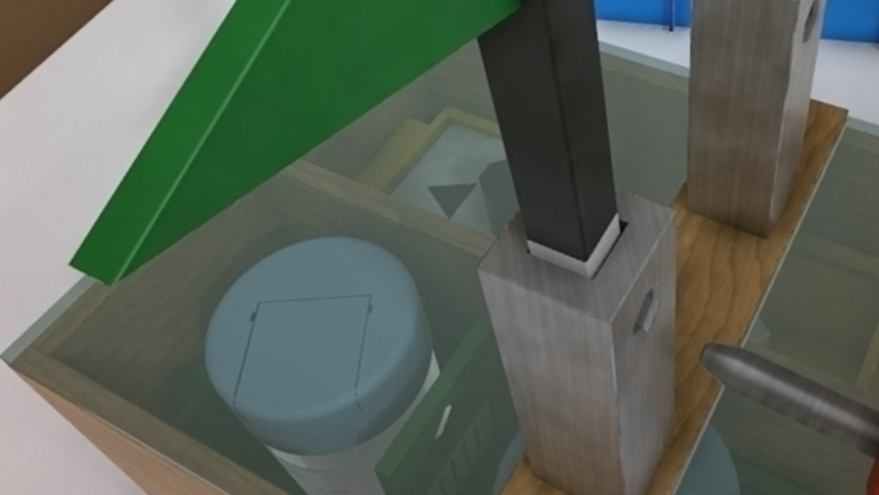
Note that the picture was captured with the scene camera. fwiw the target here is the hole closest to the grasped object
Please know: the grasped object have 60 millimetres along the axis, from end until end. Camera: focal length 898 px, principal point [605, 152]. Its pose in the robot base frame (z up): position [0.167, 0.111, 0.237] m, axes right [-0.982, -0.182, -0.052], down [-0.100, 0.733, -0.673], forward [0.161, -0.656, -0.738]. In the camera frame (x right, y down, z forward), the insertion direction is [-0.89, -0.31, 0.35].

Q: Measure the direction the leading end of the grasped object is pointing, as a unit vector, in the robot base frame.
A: [0.95, -0.29, 0.09]
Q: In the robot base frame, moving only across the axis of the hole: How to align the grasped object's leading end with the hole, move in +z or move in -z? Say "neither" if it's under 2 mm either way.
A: +z
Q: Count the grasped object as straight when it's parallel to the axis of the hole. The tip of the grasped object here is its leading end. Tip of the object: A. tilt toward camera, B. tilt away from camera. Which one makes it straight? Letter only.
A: B
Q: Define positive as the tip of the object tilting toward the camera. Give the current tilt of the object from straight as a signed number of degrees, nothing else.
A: 4
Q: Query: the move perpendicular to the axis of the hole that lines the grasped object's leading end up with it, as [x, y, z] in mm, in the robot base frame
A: [0.1, 0.4, 5.0]
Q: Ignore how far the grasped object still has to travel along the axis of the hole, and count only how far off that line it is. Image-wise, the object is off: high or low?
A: Low
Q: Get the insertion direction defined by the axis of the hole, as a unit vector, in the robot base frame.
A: [0.96, -0.29, 0.00]
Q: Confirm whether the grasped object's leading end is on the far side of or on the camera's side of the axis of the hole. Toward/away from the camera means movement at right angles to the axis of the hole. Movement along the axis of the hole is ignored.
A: Far side
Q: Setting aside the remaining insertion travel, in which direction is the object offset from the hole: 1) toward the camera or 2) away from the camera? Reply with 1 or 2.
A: 2
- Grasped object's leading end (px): [702, 352]
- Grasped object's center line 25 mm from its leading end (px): [873, 433]
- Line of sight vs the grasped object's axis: 84 degrees
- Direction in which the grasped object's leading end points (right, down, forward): [-0.89, -0.37, 0.28]
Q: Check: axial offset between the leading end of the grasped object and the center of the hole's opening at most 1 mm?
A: No
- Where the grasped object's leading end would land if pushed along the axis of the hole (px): [648, 329]
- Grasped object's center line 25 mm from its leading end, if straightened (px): [877, 425]
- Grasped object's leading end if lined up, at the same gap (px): [701, 336]
